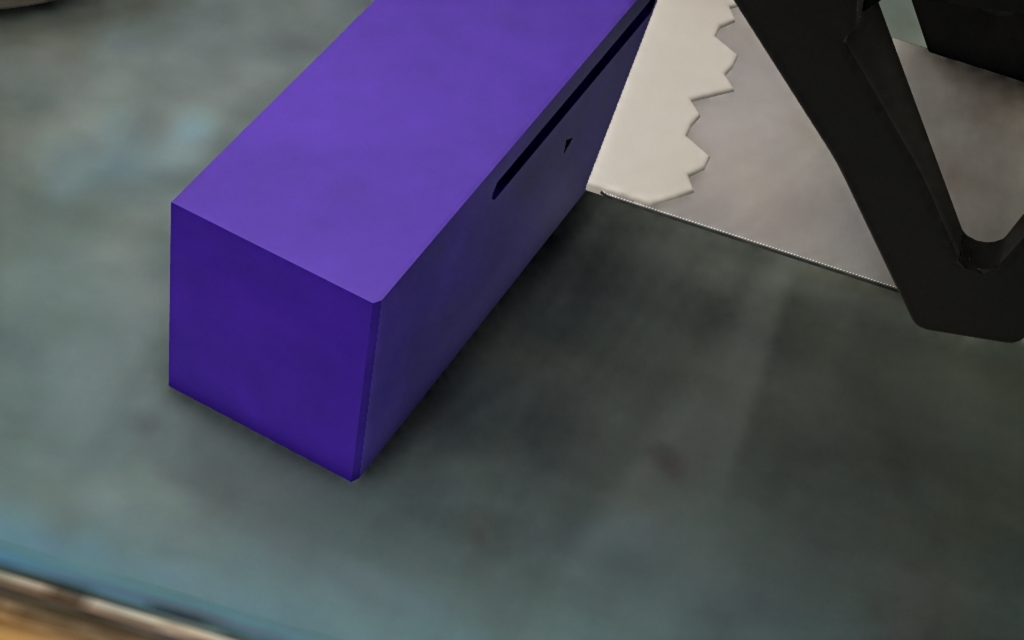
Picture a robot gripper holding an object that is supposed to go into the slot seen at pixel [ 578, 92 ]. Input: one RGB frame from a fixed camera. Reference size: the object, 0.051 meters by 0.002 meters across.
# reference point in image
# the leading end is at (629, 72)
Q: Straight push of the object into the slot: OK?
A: Not yet. Tilt the object's rear end 7° toward the bottom of the picture and 11° to the near side, pivoting on its leading end. Shift the object 6 mm toward the bottom of the picture and 6 mm to the far side. Then push it straight in.
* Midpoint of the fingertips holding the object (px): (978, 203)
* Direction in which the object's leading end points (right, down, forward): [-0.95, -0.31, 0.06]
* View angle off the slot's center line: 75°
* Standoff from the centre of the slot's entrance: 7 mm
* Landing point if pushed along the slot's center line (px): (586, 52)
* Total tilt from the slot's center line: 13°
